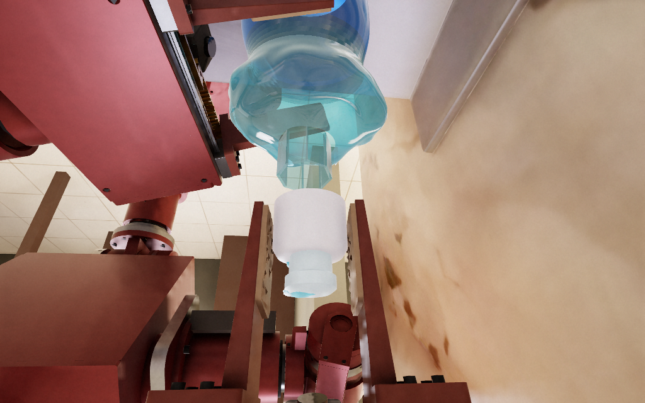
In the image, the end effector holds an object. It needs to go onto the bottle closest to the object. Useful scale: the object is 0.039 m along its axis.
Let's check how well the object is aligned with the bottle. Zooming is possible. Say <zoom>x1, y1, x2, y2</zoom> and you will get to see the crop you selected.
<zoom>160, 130, 410, 380</zoom>
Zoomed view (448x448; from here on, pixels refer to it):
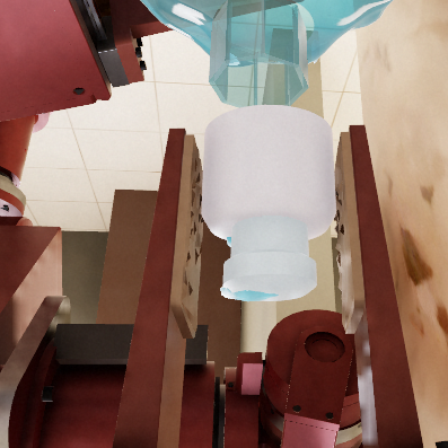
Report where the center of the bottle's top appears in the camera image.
(259, 84)
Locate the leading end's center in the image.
(268, 136)
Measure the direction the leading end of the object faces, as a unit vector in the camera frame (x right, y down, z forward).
[-0.02, -0.88, 0.47]
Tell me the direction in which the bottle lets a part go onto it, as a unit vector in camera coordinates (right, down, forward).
[-0.02, -0.85, 0.53]
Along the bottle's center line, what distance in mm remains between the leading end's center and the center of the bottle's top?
15.7 mm
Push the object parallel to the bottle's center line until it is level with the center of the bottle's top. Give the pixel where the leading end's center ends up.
(268, 84)
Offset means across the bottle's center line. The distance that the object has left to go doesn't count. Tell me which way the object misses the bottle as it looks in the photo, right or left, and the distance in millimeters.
Right, 2.4 millimeters
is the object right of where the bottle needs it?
yes
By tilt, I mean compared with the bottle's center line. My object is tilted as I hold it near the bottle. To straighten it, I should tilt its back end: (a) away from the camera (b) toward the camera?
b
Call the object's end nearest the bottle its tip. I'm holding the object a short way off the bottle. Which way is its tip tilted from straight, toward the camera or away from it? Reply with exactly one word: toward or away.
toward
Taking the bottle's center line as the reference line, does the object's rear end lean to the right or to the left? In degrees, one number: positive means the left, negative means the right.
0
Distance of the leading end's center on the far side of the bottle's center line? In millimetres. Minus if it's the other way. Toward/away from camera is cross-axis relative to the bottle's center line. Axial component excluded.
-0.2
